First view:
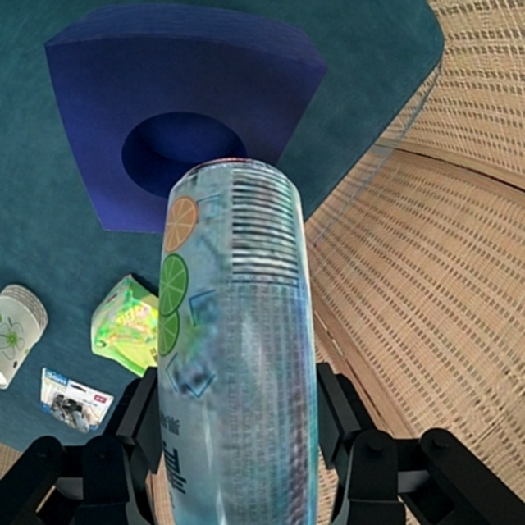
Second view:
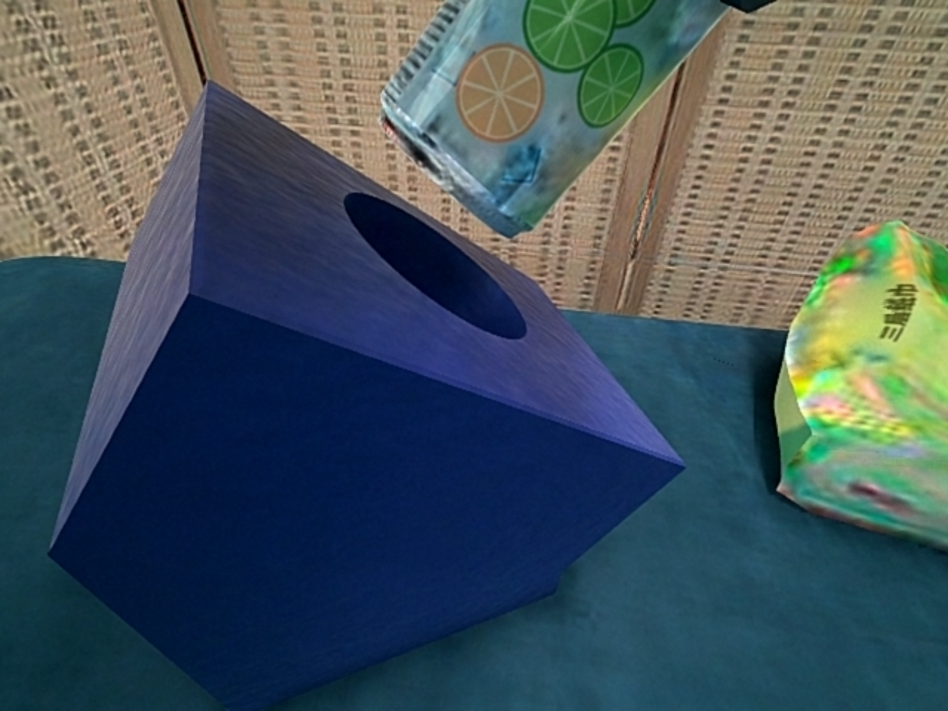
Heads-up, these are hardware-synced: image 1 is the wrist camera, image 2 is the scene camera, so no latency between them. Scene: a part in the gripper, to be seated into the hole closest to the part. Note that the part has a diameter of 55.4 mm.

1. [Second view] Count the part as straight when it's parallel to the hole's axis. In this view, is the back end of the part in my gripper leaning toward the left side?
No

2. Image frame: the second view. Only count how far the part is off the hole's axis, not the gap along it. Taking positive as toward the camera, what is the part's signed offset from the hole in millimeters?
-20.7 mm

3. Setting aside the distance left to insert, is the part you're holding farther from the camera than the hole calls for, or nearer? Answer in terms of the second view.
Farther

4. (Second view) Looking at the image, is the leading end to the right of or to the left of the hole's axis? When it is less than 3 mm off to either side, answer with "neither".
Left

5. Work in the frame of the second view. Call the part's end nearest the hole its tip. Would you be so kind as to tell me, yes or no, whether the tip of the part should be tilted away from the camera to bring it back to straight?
Yes

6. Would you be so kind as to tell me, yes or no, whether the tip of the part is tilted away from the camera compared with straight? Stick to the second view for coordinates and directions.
No

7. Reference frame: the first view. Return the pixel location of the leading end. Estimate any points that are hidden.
(234, 195)

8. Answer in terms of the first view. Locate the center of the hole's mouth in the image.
(183, 164)

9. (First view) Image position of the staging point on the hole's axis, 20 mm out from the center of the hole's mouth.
(178, 198)

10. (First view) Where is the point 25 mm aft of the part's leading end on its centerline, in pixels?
(234, 248)

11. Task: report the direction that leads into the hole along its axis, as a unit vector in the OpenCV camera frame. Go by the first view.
[-0.06, -0.92, 0.38]

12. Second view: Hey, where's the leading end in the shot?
(447, 181)

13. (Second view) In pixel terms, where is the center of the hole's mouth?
(442, 263)

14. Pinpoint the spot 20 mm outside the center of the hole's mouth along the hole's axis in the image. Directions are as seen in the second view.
(488, 202)

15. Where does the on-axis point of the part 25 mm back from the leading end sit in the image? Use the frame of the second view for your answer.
(505, 108)

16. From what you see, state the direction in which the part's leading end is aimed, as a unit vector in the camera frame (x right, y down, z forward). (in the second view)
[-0.65, 0.69, 0.31]

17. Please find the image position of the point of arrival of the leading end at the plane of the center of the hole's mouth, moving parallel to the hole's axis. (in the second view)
(418, 223)

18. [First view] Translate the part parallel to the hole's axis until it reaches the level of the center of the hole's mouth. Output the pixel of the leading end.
(234, 169)
